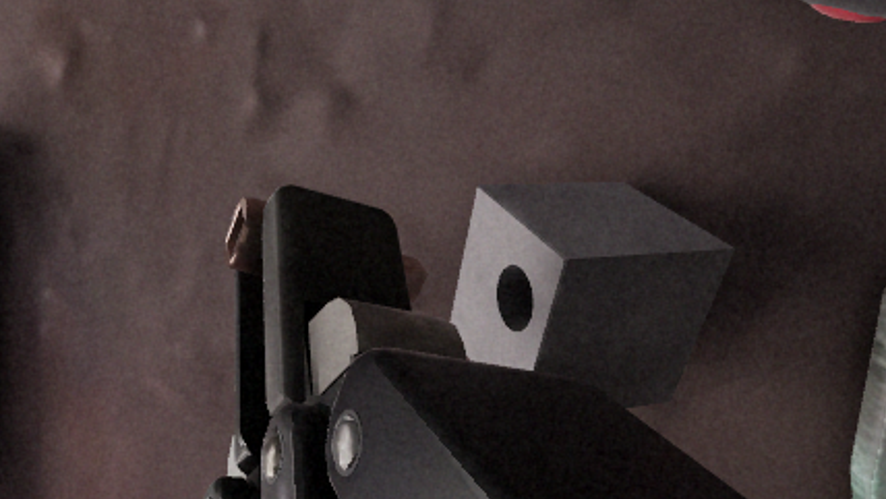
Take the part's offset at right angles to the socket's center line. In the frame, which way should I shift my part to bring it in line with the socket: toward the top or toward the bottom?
bottom

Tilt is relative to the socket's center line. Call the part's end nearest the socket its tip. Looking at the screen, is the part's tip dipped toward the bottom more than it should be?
Yes

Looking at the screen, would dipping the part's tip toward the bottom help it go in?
No

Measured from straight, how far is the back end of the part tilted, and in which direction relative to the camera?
6.4°, toward the camera

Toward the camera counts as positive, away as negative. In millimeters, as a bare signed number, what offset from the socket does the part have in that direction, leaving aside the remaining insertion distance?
2.6

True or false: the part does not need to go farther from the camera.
False

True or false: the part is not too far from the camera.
True
